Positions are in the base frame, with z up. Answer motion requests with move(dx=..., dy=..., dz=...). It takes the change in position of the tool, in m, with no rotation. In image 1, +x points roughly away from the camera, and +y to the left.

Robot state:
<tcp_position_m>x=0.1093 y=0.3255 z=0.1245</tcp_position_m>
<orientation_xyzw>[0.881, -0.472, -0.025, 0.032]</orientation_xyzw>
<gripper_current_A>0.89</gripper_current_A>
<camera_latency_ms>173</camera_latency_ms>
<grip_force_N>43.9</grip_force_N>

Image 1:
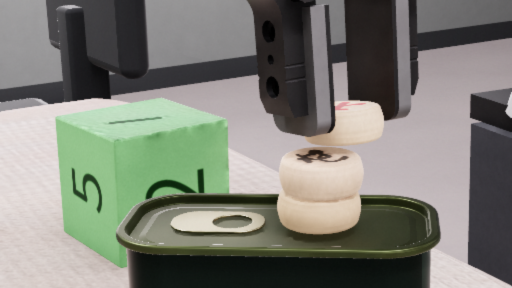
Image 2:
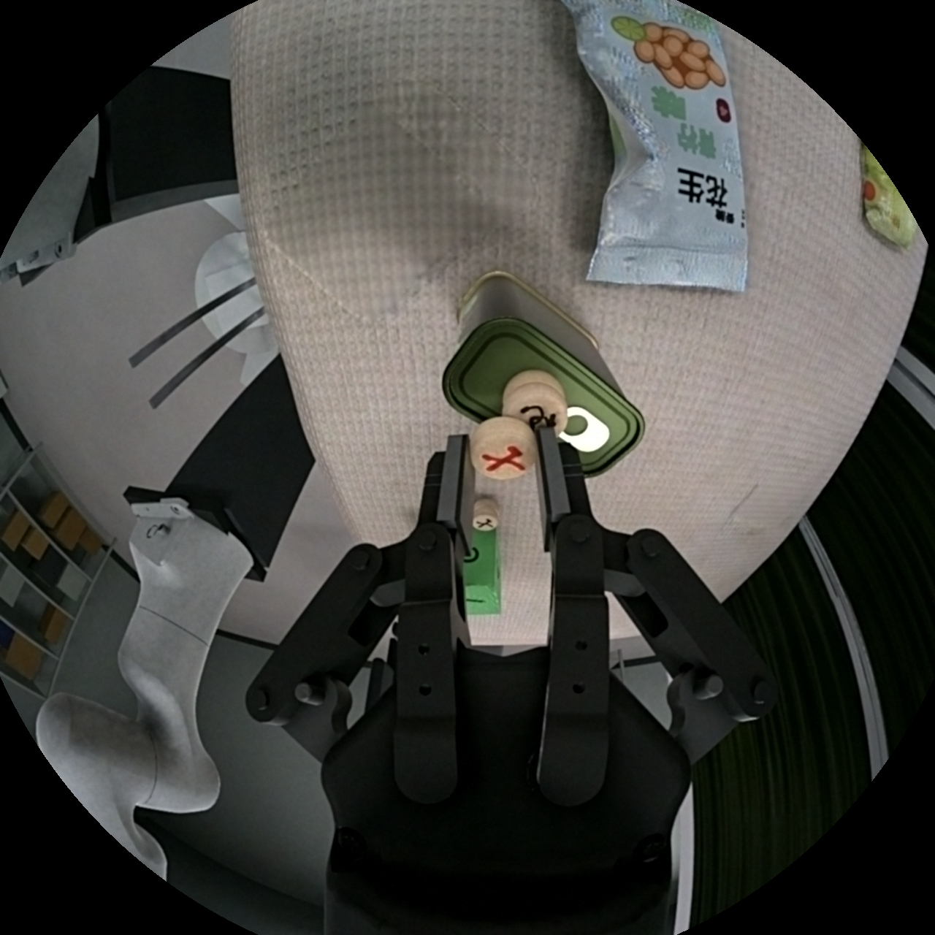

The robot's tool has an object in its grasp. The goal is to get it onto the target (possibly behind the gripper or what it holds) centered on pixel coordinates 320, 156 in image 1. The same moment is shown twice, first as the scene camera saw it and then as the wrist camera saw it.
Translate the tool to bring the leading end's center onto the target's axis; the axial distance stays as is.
move(dx=-0.0116, dy=0.0079, dz=0.0000)
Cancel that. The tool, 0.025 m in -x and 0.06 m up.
move(dx=-0.0250, dy=0.0000, dz=0.0600)
